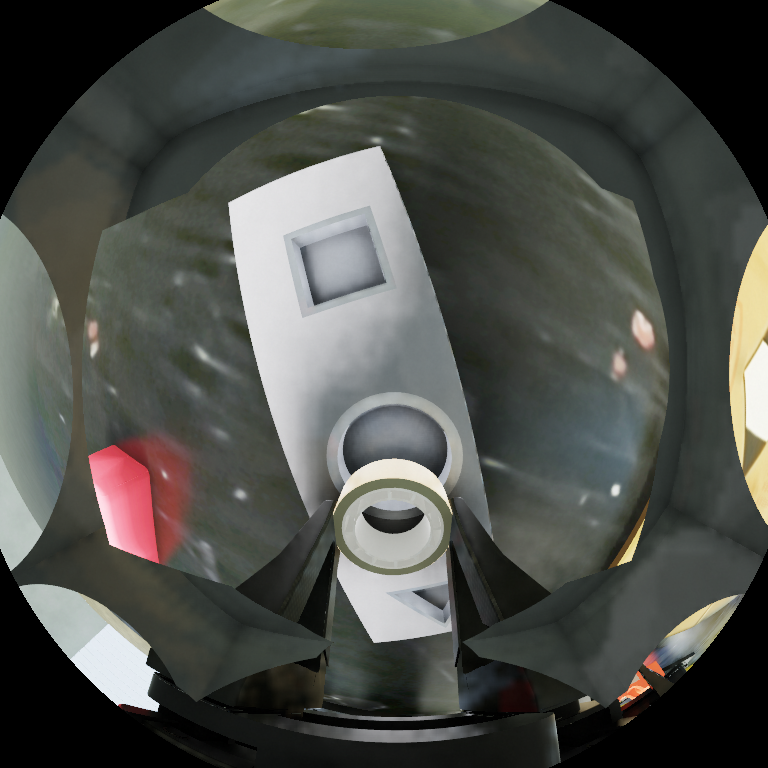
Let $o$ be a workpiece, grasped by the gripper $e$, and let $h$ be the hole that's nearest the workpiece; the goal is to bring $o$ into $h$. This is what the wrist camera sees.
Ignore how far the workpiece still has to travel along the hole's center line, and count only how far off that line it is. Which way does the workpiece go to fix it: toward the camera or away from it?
Toward the camera, 19.6 mm.
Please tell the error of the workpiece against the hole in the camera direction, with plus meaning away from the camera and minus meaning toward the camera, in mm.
+19.6 mm
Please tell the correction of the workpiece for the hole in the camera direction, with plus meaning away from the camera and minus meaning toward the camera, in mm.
-19.6 mm
